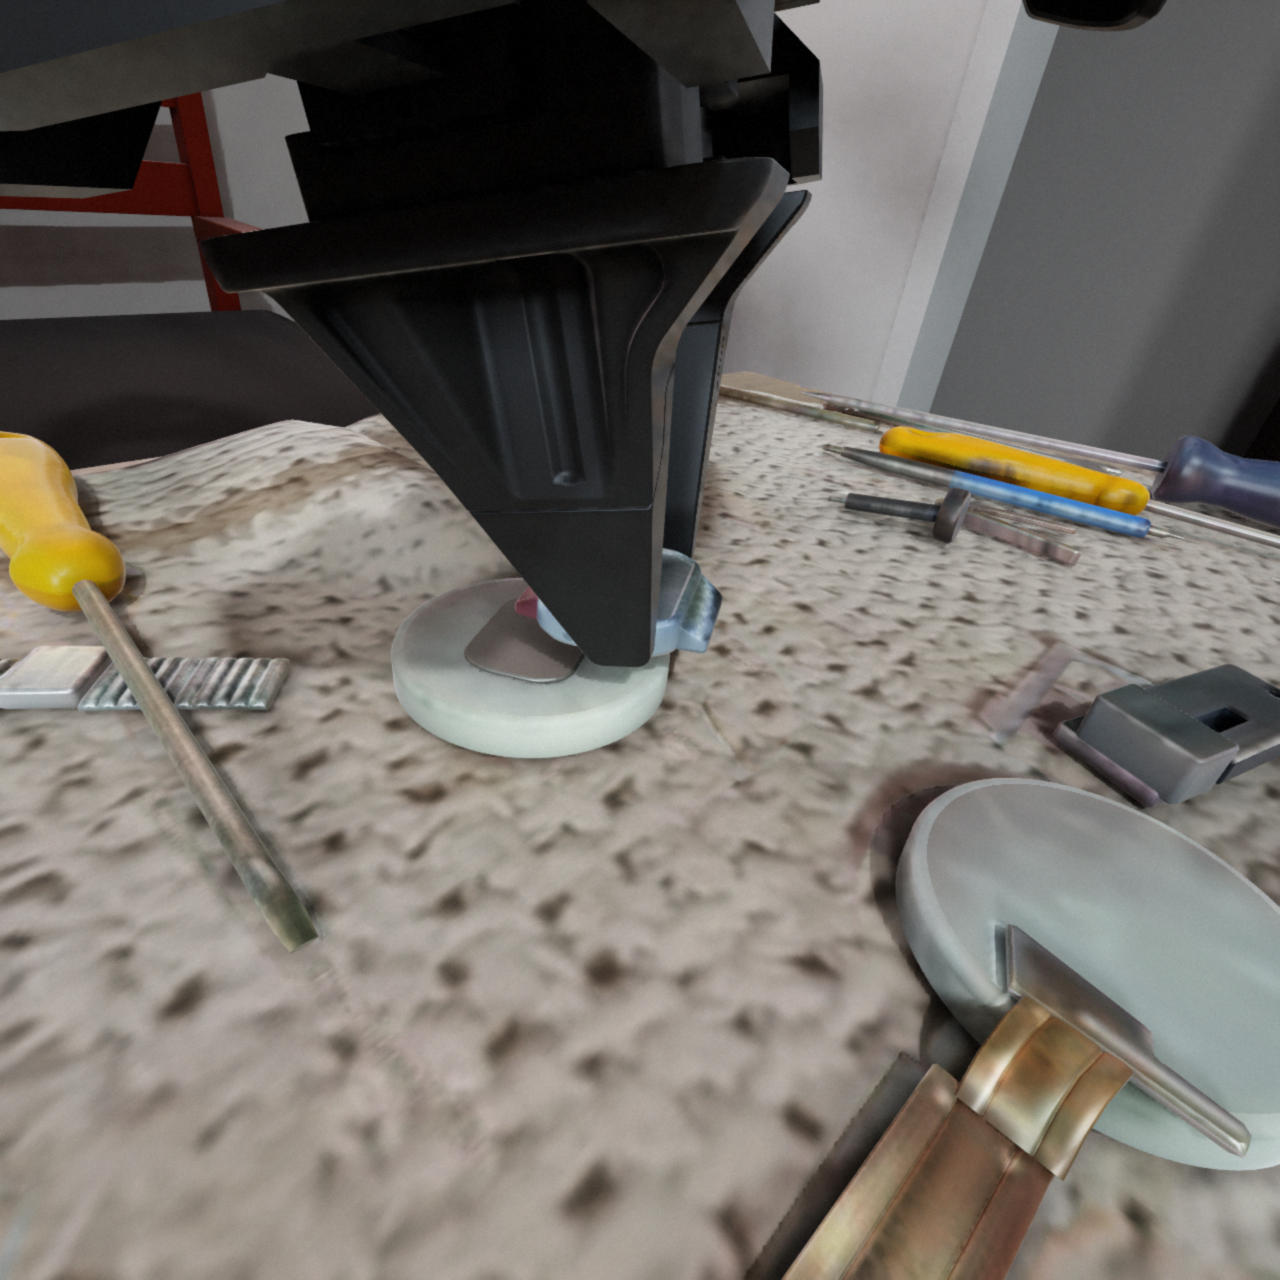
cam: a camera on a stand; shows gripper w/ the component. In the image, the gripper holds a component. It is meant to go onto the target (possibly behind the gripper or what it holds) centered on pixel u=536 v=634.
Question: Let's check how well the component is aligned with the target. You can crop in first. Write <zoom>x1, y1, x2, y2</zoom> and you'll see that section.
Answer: <zoom>370, 450, 840, 920</zoom>
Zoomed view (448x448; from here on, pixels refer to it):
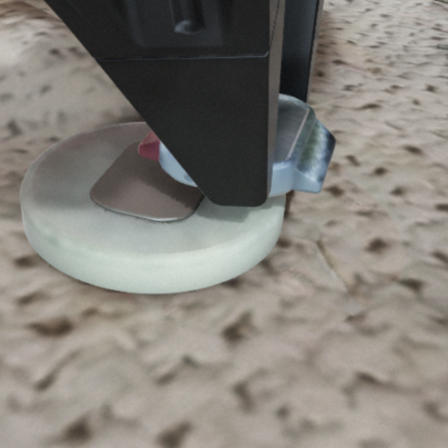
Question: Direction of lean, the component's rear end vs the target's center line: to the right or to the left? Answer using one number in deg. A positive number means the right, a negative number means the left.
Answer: 0
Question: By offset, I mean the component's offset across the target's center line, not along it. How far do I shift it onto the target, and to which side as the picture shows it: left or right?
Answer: 16.9 mm to the left
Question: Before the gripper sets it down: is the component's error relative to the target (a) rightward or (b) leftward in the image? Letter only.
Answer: a
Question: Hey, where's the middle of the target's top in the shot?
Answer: (159,175)
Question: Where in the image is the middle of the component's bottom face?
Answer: (240,152)
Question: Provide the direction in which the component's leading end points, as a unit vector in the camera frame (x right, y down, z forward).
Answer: [-0.09, 0.84, 0.53]
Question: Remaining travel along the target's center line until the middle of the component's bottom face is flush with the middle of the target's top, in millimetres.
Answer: 7.0 mm
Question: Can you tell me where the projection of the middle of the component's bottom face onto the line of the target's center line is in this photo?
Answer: (159,147)
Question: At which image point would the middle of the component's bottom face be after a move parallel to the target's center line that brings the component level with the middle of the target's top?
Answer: (237,180)
